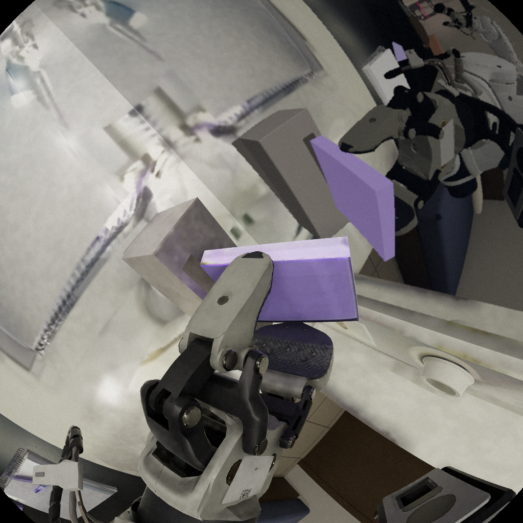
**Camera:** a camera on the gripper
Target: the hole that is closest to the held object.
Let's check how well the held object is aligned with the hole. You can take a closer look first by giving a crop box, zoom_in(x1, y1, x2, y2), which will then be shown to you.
zoom_in(90, 150, 410, 470)
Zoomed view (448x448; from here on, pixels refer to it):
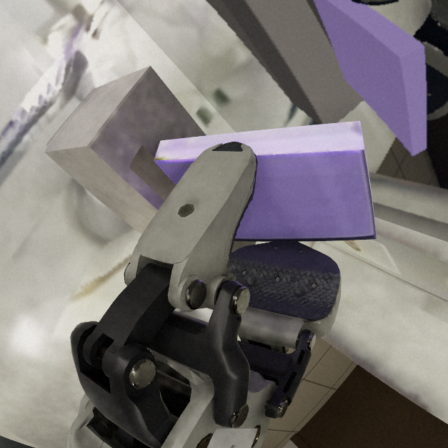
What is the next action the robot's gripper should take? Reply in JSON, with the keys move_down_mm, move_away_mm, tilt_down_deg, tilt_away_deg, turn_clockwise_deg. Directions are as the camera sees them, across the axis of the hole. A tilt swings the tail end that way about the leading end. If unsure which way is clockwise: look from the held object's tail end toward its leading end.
{"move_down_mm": 3.3, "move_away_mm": -0.5, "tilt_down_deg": 5, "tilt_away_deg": -12, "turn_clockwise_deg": 3}
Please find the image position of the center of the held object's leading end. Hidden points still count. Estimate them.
(198, 198)
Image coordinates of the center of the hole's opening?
(185, 204)
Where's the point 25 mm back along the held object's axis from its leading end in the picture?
(246, 197)
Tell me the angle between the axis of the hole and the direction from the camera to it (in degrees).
42.8°
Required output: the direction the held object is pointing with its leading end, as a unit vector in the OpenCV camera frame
[-0.90, 0.08, 0.43]
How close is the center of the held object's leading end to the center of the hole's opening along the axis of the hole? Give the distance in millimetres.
8.5 mm
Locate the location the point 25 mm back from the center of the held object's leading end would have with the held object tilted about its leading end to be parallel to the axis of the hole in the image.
(240, 201)
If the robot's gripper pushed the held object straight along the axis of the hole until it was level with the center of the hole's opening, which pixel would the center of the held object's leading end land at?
(186, 197)
